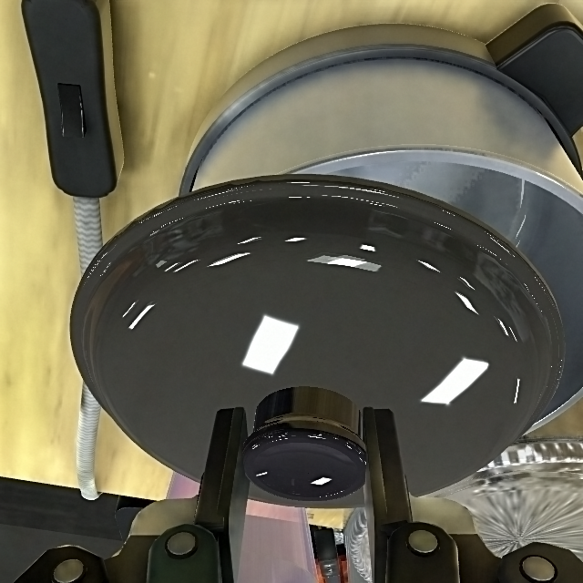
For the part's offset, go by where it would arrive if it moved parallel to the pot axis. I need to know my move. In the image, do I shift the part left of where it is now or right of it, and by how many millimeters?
Right of it, 21 mm

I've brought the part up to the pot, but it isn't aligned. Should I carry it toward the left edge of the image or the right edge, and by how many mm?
The right edge, 21 mm

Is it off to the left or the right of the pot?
left

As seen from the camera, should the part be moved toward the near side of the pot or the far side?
far

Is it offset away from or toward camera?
Toward

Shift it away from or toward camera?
Away

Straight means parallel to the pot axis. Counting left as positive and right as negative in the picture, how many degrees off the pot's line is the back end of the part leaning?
3.7°

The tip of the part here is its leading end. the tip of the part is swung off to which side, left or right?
right

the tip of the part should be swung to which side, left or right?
left
